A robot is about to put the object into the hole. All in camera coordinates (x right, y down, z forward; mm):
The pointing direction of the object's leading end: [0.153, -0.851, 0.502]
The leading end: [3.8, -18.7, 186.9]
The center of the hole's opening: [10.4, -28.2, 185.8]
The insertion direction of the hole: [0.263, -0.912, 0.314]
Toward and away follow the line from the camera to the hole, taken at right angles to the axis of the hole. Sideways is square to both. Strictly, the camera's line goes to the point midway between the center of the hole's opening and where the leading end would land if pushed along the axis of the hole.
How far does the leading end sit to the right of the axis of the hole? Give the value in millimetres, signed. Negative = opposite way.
-3.7
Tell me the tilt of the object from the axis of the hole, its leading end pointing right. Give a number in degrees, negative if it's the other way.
-5
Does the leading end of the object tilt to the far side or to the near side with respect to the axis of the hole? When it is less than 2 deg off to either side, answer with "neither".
far side
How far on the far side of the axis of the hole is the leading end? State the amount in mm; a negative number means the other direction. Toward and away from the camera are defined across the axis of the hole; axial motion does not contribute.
4.5
